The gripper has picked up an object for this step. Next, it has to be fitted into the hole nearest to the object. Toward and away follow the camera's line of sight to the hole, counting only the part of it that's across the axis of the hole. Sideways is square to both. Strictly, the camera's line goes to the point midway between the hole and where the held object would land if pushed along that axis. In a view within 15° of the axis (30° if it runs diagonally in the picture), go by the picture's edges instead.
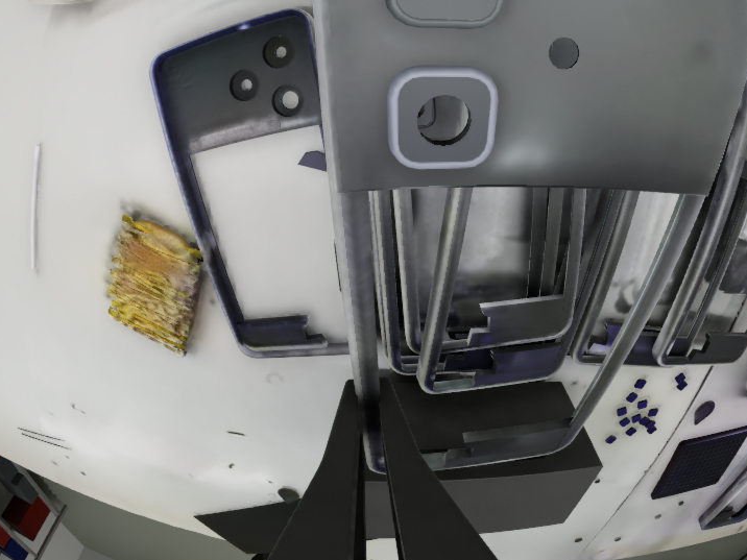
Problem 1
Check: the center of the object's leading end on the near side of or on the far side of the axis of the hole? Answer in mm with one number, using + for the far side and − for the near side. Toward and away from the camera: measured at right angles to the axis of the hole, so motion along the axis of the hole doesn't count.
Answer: -21.7
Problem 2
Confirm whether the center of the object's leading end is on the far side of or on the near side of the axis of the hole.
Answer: Near side
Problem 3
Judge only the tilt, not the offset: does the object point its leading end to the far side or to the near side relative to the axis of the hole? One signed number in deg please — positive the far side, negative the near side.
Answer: 13.3
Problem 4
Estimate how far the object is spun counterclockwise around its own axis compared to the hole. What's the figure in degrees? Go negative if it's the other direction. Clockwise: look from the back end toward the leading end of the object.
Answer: 2.1
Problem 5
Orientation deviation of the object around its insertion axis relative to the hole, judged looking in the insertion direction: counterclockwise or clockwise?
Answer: counterclockwise
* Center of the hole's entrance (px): (465, 456)
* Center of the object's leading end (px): (470, 458)
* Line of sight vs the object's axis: 26.1°
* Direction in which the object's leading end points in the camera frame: [0.01, 0.72, 0.69]
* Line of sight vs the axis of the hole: 39.5°
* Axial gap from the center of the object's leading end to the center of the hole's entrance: 25.9 mm
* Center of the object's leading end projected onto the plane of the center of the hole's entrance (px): (459, 492)
